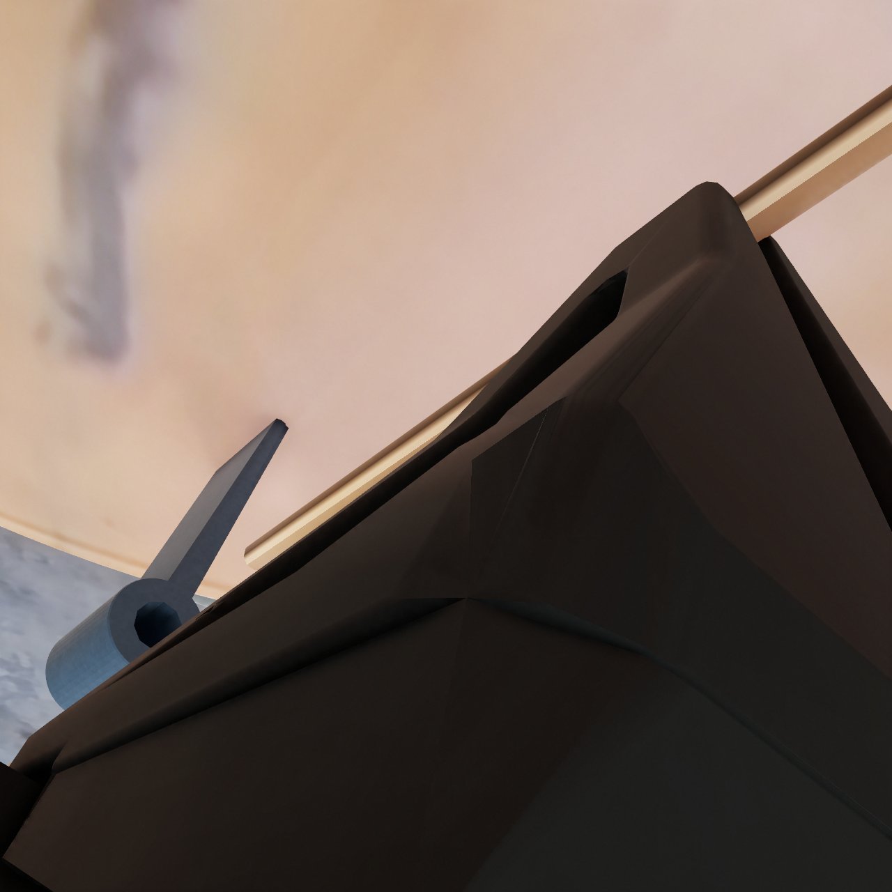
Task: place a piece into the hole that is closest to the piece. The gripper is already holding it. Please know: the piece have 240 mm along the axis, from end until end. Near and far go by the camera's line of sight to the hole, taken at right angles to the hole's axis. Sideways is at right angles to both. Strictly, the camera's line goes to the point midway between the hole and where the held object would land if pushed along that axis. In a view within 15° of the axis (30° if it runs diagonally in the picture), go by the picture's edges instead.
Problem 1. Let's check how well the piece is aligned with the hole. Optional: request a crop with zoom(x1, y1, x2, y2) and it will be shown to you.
zoom(40, 430, 380, 770)
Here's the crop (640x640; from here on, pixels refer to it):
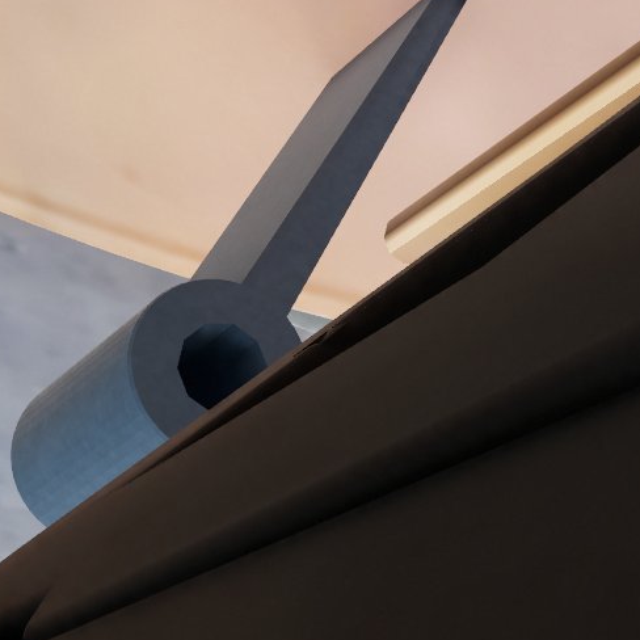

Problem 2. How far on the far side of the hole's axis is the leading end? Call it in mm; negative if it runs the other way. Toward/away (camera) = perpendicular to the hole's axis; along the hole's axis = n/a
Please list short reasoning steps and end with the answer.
Leading end at (406, 240), hole at (223, 367)
Gap along the axis ≈ 26.7 mm
Pushed straight in, it lands at (282, 329)
Its miss has a component of 70.3 px farther from the camera
Scale that way ≈ 7.85 px/mm
Offset = 70.3 / 7.85 = 9.0 mm
So: 9.0

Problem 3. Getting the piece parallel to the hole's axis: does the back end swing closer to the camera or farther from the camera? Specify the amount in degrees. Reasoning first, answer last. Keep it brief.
Leading end at (406, 240)
30 mm back along its center line: (538, 149)
If it were straight, that would be at (573, 119)
The difference has a component of 41.8 px closer to the camera
At about 7.62 px/mm, that's 41.8 / 7.62 = 5.5 mm
Its back end leans asin(5.5 / 30) = 11° that way, so its leading end points farther from the camera
So: 11° farther
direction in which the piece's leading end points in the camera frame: [-0.56, 0.37, 0.74]
